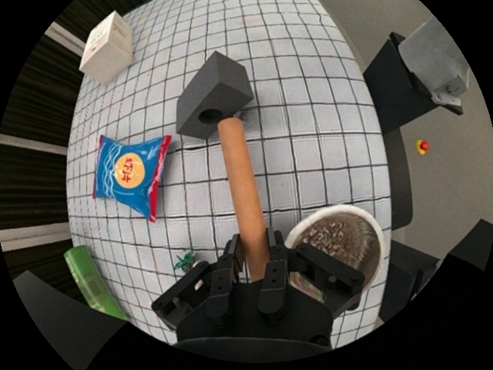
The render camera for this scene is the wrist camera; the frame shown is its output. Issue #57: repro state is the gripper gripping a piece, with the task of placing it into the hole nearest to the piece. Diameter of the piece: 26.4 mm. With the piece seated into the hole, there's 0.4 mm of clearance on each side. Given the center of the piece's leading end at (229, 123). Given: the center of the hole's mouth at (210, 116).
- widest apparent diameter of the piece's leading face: 24 px
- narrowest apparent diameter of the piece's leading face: 11 px
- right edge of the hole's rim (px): (223, 115)
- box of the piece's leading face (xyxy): [217, 117, 241, 129]
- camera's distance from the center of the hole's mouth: 19.5 cm
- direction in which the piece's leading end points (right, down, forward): [-0.22, -0.97, 0.10]
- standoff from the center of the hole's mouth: 0.0099 m
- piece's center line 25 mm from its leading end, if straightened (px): (232, 143)
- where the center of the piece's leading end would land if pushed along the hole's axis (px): (228, 116)
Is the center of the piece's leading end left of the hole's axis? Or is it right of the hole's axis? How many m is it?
0.0190 m right
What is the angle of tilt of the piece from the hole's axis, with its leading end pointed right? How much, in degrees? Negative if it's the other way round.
-3
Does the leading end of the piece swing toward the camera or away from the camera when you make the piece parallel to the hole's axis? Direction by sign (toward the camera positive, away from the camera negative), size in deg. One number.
-8
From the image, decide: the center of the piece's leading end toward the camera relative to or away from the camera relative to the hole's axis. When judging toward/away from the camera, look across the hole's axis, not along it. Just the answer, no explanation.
away
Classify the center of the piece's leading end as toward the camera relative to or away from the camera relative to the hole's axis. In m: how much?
0.0038 m away
